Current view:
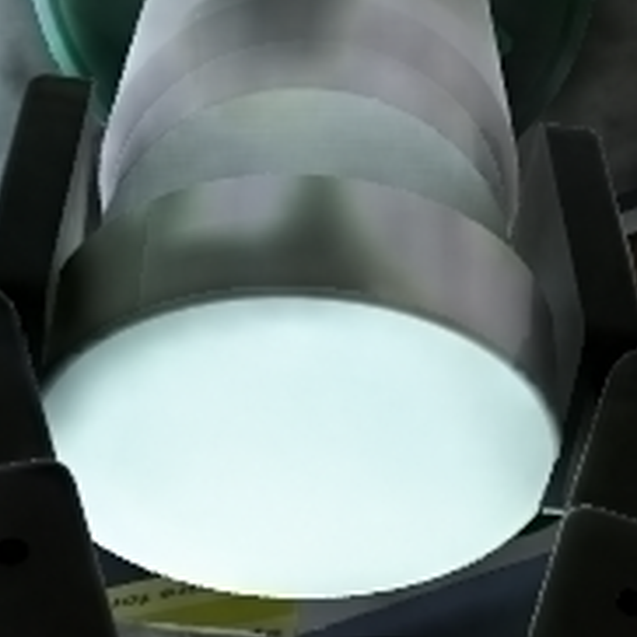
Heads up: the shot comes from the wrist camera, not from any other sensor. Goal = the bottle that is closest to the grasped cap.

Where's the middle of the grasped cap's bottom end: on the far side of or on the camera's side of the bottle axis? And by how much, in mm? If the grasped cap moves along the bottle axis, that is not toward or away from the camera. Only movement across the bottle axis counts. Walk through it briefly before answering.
Leading end at [298, 345], bottle at [304, 278]
Gap along the axis ≈ 12.4 mm
Pushed straight on, it lands at [302, 280]
Its miss has a component of 1.8 px away from the camera
Scale that way ≈ 8.37 px/mm
Offset = 1.8 / 8.37 = 0.2 mm
Answer: 0.2 mm to the far side
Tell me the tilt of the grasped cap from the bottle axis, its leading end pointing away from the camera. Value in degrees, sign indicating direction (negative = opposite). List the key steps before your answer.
Leading end at [298, 345]
10 mm back along its center line: [295, 432]
If it were straight, that would be at [295, 405]
The difference has a component of 30.8 px away from the camera
At about 9.05 px/mm, that's 30.8 / 9.05 = 3.4 mm
Its back end leans asin(3.4 / 10) = 20° that way, so its leading end points towards the camera
Answer: -20
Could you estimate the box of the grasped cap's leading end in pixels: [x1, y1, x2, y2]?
[43, 172, 554, 488]
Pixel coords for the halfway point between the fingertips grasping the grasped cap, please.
[307, 161]
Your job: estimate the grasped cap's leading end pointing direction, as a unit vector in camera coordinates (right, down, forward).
[0.01, -0.67, 0.74]
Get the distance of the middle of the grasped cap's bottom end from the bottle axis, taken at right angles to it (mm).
0.3
